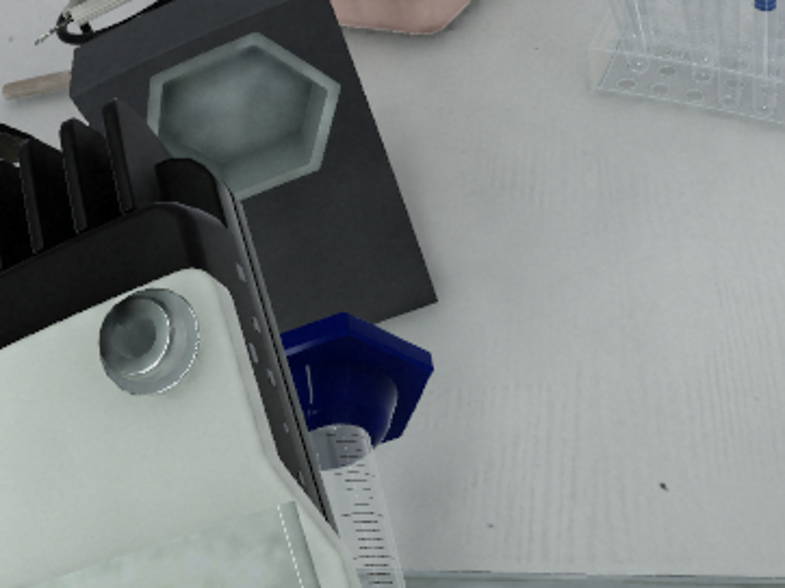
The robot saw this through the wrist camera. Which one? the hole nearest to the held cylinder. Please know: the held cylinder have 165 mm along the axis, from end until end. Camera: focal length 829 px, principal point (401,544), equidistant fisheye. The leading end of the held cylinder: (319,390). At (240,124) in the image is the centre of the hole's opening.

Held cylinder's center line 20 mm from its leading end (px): (333,456)
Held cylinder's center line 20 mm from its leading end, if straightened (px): (334,455)
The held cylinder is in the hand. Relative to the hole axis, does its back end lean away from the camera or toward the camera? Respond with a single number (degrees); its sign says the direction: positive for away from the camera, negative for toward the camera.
1
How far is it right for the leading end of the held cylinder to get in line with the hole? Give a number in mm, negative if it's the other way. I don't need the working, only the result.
-6.3
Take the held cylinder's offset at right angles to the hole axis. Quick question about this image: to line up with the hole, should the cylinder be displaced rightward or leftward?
It should be displaced leftward.
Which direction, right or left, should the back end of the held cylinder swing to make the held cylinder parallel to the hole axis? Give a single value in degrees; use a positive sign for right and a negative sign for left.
1
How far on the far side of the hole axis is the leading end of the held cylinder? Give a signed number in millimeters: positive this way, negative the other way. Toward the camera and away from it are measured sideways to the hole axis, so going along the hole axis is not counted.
2.8
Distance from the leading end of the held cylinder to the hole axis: 6.9 mm
